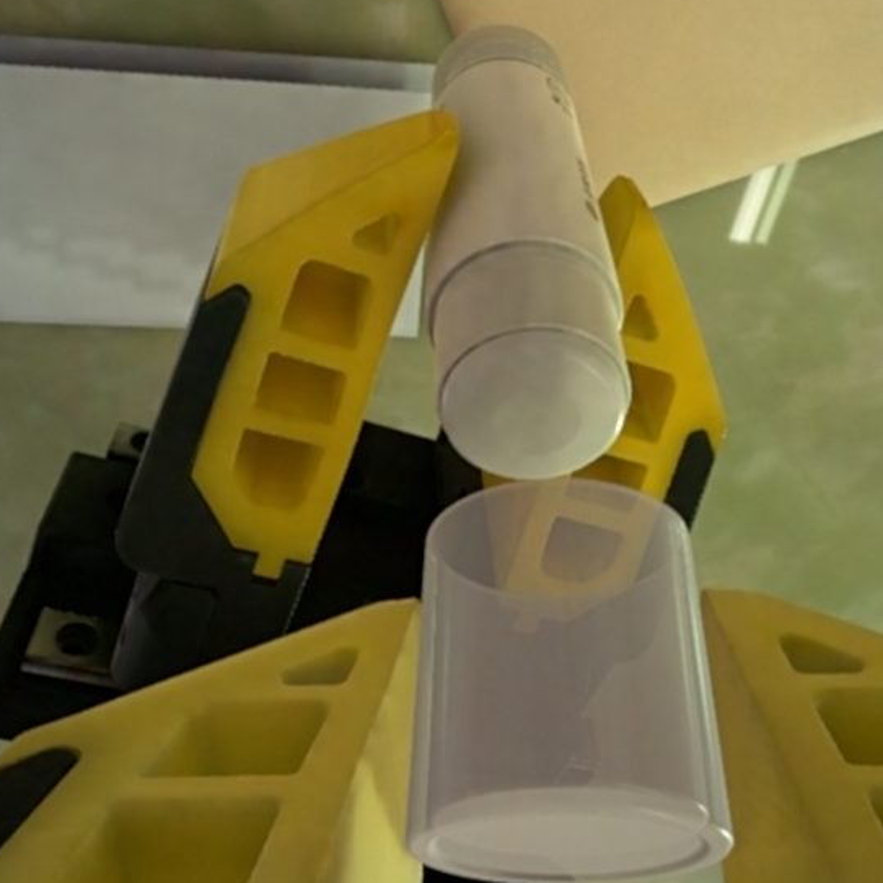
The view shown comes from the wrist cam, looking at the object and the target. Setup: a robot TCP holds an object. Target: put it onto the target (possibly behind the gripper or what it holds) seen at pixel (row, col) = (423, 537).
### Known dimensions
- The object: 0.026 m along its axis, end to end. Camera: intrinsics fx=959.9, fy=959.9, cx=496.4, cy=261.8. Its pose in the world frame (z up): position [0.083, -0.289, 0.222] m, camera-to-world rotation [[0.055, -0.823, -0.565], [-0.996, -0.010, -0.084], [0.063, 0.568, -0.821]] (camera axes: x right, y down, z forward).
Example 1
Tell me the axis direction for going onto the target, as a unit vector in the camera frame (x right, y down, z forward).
[-0.06, -0.57, 0.82]

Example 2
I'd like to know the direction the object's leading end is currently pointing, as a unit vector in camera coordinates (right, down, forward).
[0.01, -0.73, 0.68]

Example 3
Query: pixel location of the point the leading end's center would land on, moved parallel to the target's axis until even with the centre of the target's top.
(540, 426)

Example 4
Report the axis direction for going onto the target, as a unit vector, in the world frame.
[0.00, 0.00, -1.00]

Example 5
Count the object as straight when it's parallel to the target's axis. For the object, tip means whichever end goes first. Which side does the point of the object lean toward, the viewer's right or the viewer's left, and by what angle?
The viewer's right, 6°

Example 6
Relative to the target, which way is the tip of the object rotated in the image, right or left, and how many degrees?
Right, 6 degrees

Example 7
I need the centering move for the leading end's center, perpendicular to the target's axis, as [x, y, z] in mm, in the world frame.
[0.4, 0.3, 0.0]

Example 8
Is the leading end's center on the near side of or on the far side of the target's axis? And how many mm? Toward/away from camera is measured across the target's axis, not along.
0.4 mm to the far side

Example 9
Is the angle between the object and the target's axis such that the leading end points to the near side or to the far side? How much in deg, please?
12° to the near side

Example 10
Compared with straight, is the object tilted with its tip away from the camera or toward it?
It's tilted with its tip toward the camera.

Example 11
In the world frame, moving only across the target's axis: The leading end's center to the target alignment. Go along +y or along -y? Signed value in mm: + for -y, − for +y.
-0.3
